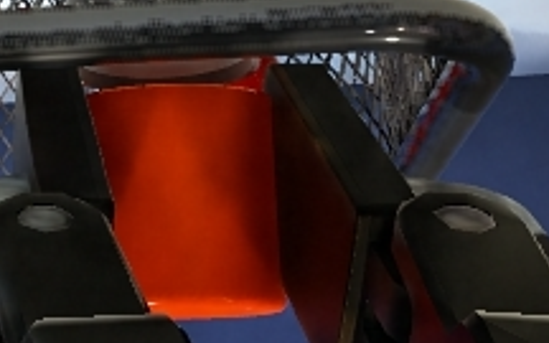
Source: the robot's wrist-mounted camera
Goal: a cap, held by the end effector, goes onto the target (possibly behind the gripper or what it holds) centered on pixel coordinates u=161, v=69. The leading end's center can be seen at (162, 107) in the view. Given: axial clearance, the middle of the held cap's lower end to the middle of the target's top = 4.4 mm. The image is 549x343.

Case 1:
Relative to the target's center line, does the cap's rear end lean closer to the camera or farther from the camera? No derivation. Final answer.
farther

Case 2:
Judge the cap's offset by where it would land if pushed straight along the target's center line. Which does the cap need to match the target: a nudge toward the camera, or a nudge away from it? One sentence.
It needs a nudge toward the camera.

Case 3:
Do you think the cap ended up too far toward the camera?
No

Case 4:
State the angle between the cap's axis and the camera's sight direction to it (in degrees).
79

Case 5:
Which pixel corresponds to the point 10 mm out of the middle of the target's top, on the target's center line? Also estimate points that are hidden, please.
(165, 148)

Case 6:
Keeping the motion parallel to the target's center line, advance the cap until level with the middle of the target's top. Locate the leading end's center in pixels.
(161, 73)
